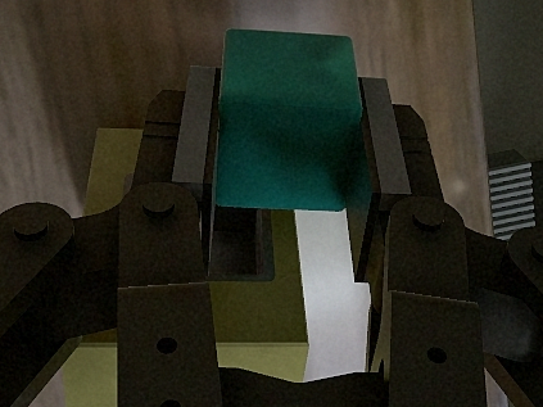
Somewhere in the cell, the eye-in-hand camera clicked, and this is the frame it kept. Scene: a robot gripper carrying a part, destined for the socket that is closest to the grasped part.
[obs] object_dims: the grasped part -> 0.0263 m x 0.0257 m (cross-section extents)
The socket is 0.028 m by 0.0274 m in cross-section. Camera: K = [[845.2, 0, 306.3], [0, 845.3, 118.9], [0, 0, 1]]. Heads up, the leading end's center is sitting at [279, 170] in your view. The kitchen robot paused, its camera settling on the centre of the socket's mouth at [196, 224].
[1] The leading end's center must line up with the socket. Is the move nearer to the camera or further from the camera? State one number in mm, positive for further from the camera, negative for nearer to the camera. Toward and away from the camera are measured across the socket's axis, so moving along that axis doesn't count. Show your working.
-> Leading end at [279, 170], socket at [196, 224]
Gap along the axis ≈ 11.2 mm
Pushed straight in, it lands at [275, 208]
Its miss has a component of 22.2 px further from the camera
Scale that way ≈ 3.28 px/mm
Offset = 22.2 / 3.28 = 6.8 mm
=> -6.8
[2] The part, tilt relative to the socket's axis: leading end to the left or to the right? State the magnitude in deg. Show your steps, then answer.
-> Leading end at [279, 170]
20 mm back along its center line: [287, 93]
If it were straight, that would be at [289, 94]
The difference has a component of 1.4 px to the left
At about 5.07 px/mm, that's 1.4 / 5.07 = 0.3 mm
Its rear end leans asin(0.3 / 20) = 1° that way, so its leading end points to the right
=> Right, 1°
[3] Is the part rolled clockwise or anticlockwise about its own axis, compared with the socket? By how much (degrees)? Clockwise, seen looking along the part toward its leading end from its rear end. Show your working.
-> Across its leading end, its midline runs from [217, 166] to [341, 173]
Matched to the socket, that would run from [217, 168] to [341, 171]
So it's rolled about 3° clockwise
=> Clockwise, 3°
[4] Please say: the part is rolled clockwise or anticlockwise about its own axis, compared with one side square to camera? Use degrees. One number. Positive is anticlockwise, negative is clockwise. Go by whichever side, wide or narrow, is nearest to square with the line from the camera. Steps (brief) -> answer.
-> Across its leading end, its midline runs from [217, 166] to [341, 173]
Square to the camera, that would run from [217, 163] to [341, 176]
So it's rolled about 4° anticlockwise
=> 4
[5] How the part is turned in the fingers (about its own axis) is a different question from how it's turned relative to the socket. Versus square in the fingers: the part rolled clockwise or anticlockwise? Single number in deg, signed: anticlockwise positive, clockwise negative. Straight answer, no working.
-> 0
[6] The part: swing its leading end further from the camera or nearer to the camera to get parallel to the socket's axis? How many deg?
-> Further, 1°
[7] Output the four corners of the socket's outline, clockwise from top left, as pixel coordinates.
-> [133, 178], [259, 182], [265, 274], [123, 272]
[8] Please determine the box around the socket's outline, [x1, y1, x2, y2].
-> [123, 178, 265, 274]
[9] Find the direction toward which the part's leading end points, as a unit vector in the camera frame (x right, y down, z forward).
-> [-0.10, 0.79, 0.60]
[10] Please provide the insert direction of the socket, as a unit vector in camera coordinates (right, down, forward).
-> [-0.11, 0.78, 0.61]
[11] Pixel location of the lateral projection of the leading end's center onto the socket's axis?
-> [198, 185]
